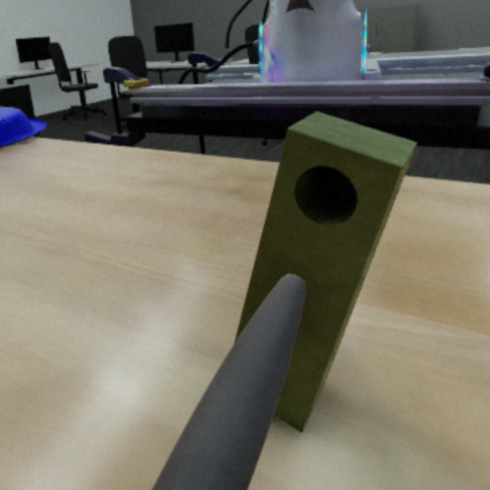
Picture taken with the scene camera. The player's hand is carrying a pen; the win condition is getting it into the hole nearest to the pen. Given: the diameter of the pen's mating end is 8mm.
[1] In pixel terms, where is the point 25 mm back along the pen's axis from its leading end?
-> (234, 418)

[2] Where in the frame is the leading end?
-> (295, 280)

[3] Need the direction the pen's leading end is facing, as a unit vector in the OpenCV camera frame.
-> [0.48, -0.55, 0.68]

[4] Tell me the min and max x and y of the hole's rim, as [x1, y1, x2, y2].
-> [294, 166, 356, 225]

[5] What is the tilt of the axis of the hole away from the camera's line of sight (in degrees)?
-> 27.2°

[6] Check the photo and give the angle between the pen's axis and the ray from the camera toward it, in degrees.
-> 53.2°

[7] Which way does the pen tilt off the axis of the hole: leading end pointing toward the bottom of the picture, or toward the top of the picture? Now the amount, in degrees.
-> up, 17.8°

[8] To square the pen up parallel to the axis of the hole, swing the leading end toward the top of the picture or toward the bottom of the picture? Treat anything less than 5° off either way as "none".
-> down

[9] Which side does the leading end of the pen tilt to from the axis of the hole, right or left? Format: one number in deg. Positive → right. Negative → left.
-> -2.7

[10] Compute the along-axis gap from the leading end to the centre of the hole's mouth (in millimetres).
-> 22 mm

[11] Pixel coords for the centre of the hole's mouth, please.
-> (324, 196)

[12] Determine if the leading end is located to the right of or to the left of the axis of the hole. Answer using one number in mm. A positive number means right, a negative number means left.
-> 2

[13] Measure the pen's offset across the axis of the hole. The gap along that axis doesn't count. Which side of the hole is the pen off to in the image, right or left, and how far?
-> Right, 2 mm

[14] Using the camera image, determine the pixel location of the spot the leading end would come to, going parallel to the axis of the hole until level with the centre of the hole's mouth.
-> (332, 230)

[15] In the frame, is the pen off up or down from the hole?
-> down
